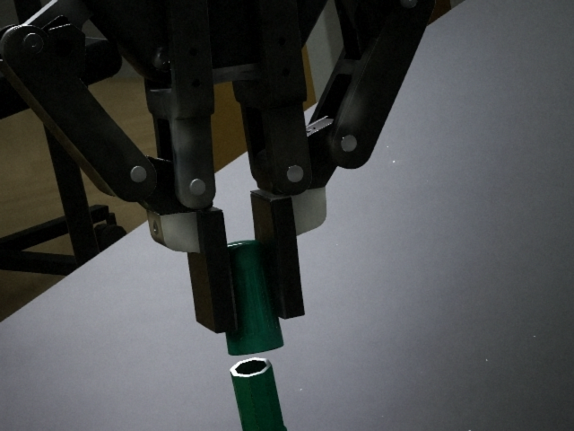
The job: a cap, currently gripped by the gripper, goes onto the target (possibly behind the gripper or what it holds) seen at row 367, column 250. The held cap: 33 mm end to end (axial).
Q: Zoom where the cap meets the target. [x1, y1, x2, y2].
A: [160, 160, 410, 410]
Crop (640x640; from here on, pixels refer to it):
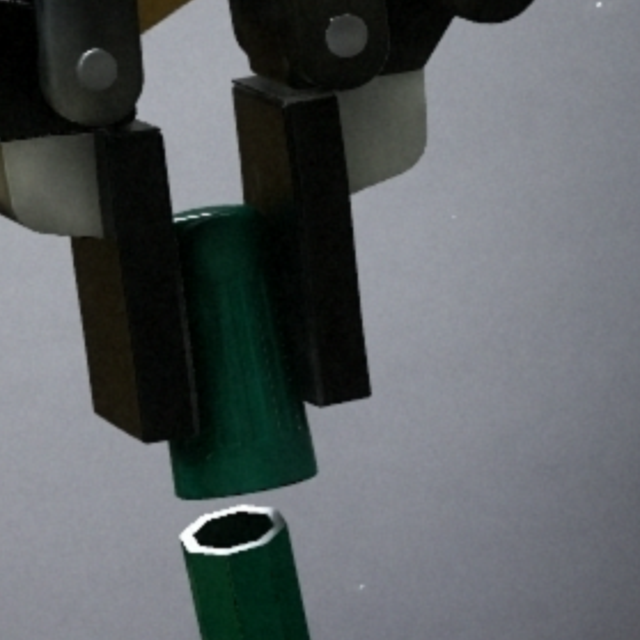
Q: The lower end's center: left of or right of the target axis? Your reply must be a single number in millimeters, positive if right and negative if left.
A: 3
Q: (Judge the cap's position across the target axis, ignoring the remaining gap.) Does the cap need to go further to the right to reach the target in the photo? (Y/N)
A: N
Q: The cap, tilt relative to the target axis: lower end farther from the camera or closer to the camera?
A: Closer
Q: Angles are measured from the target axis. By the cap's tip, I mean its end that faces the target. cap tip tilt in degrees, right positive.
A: -2
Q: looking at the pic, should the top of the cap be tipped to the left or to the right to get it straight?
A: left
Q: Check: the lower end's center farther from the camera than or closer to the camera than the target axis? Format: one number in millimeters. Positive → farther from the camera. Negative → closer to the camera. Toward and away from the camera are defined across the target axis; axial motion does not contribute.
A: 0
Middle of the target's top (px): (233, 529)
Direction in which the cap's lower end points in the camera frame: [0.16, 0.99, 0.04]
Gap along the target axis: 5 mm
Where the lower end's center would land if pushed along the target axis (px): (254, 524)
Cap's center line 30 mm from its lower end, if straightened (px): (199, 254)
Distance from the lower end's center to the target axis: 3 mm
